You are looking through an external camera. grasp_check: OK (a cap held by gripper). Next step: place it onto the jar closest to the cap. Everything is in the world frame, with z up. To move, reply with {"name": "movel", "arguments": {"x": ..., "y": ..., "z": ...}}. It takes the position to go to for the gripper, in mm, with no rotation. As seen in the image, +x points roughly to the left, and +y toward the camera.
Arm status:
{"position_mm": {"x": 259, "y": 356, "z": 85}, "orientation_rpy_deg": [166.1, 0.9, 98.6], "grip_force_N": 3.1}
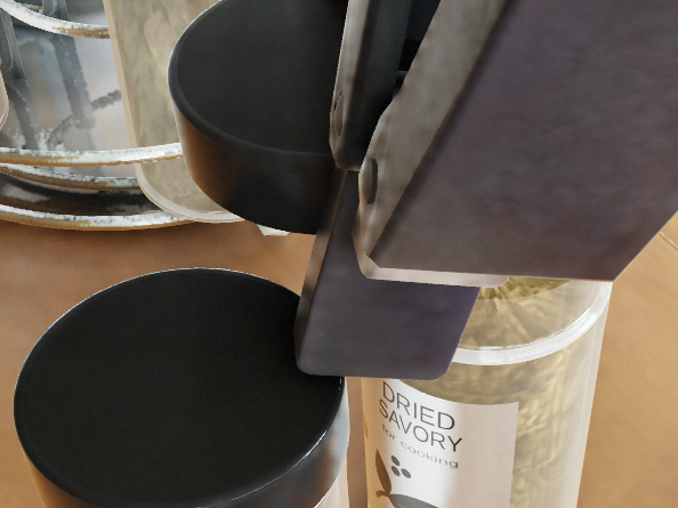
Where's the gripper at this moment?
{"x": 259, "y": 356, "z": 85}
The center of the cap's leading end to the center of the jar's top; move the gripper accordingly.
{"name": "movel", "arguments": {"x": 238, "y": 347, "z": 52}}
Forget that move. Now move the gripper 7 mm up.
{"name": "movel", "arguments": {"x": 259, "y": 356, "z": 92}}
